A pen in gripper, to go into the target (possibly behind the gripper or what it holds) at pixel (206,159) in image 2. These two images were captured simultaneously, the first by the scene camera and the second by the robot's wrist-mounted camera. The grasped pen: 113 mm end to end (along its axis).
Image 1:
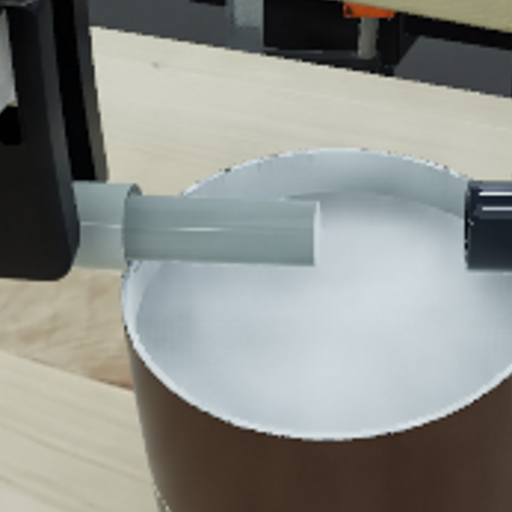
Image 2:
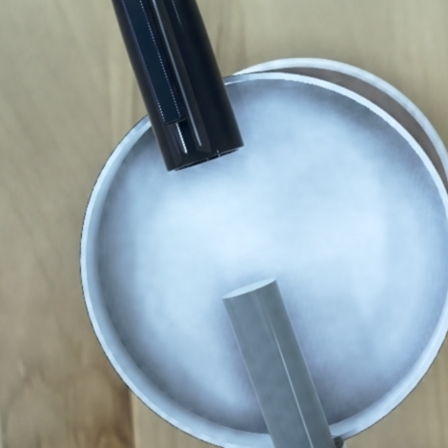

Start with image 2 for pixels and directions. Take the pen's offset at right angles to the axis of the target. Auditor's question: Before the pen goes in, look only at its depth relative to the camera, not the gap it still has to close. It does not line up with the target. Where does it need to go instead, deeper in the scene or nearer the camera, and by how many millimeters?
Nearer the camera, 2.5 mm
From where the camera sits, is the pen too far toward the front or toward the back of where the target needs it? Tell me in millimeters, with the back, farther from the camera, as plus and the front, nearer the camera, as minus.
+2.5 mm
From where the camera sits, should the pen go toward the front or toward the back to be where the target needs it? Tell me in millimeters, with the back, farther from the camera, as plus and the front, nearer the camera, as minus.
-2.5 mm
